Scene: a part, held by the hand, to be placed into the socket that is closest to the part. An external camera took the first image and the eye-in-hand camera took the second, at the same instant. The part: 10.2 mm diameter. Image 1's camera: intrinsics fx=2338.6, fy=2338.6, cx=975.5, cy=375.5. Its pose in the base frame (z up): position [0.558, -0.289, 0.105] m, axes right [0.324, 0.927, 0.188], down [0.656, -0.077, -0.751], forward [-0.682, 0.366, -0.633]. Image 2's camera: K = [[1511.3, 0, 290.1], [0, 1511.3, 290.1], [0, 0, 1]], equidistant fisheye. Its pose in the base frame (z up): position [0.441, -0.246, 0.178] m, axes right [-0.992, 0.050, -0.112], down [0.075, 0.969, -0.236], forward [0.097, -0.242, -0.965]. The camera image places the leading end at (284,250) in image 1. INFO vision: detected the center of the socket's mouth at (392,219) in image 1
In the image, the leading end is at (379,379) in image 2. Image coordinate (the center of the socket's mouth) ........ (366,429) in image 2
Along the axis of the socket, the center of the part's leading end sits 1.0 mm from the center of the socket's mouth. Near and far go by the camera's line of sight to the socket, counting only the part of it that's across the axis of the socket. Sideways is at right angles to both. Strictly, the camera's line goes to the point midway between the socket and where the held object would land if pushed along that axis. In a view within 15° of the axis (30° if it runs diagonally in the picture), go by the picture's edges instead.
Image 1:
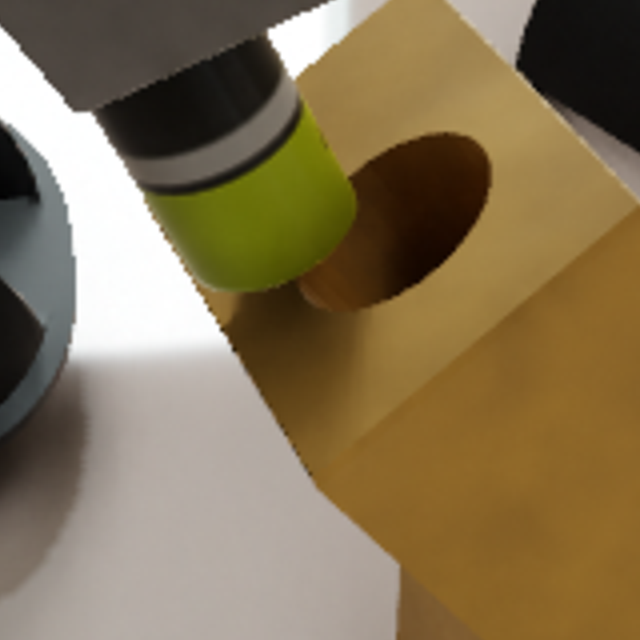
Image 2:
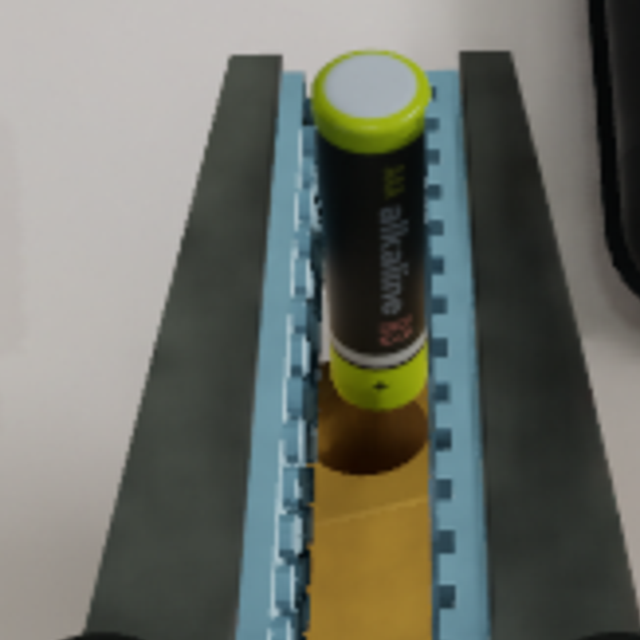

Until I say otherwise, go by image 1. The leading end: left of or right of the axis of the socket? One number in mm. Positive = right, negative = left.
-5.7
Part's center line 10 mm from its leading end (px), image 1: (207,119)
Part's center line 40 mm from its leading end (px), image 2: (371,120)
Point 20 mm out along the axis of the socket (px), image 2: (356,284)
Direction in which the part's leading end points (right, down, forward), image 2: [0.06, 0.61, 0.79]
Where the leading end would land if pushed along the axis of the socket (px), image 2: (379,386)
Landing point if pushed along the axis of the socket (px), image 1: (295,261)
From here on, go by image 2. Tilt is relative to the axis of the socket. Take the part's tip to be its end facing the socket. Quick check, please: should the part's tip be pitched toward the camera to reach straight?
Yes
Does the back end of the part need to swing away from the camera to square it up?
Yes
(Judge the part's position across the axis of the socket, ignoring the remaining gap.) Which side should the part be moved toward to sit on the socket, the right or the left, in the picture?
left
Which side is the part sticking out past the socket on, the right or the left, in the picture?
right
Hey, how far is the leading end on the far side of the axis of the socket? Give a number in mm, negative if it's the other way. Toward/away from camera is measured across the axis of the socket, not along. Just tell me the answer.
6.5
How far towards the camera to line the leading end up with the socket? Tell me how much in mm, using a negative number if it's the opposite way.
6.5
